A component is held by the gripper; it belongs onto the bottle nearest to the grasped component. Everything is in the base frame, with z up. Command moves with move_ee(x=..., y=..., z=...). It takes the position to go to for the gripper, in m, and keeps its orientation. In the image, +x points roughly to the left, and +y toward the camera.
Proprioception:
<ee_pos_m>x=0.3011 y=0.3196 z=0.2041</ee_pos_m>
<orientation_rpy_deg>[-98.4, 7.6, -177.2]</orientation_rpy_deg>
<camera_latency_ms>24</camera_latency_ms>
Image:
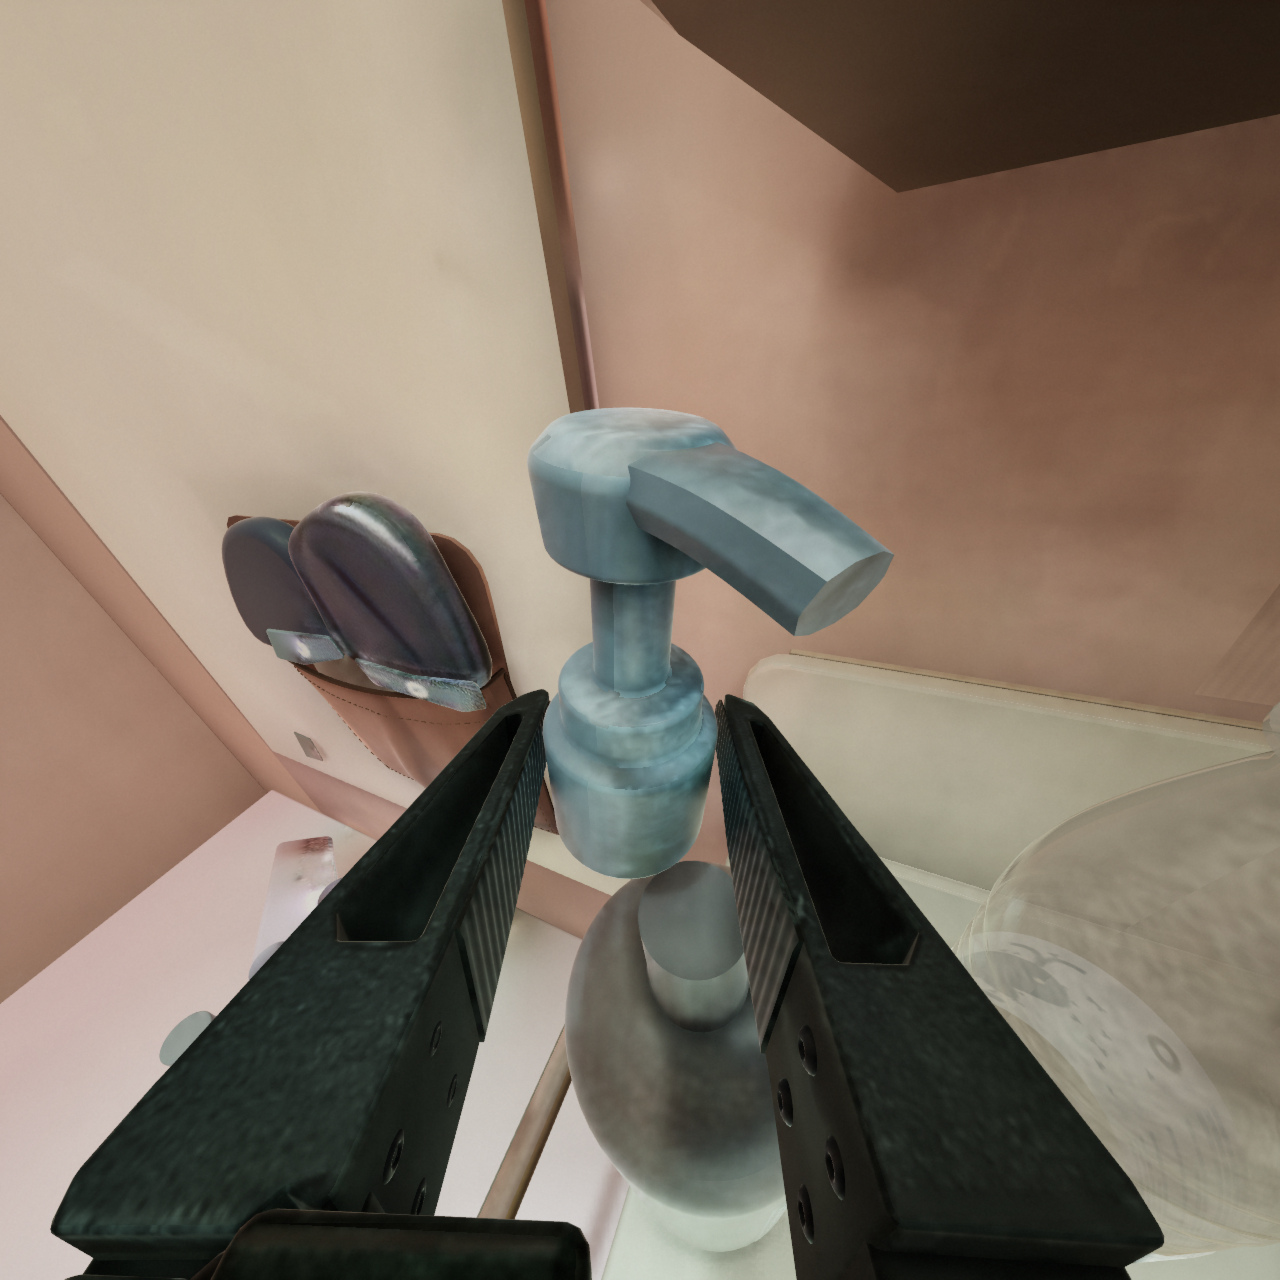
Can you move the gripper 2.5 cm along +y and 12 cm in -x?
move_ee(x=0.1811, y=0.3446, z=0.2041)
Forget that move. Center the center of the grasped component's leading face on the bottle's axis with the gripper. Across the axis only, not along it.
move_ee(x=0.2892, y=0.3292, z=0.2041)
